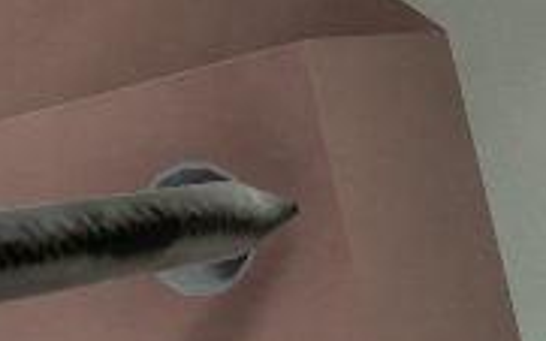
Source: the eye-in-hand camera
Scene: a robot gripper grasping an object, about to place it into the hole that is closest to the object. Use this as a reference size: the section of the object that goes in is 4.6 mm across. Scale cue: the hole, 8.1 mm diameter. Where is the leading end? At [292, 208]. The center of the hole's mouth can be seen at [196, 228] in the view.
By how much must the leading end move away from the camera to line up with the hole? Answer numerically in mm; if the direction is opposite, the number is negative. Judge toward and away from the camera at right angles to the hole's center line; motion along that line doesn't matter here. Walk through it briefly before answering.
Leading end at [292, 208], hole at [196, 228]
Gap along the axis ≈ 2.0 mm
Pushed straight in, it lands at [306, 205]
Its miss has a component of 111.5 px toward the camera
Scale that way ≈ 13.81 px/mm
Offset = 111.5 / 13.81 = 8.1 mm
Answer: 8.1

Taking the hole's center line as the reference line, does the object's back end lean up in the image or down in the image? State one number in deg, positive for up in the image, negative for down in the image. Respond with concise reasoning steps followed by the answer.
Leading end at [292, 208]
30 mm back along its center line: [32, 251]
If it were straight, that would be at [34, 265]
The difference has a component of 13.3 px up in the image
At about 20.0 px/mm, that's 13.3 / 20.0 = 0.7 mm
Its back end leans asin(0.7 / 30) = 1° that way, so its leading end points down in the image
Answer: 1

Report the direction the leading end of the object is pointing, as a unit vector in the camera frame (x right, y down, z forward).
[0.48, 0.03, 0.88]
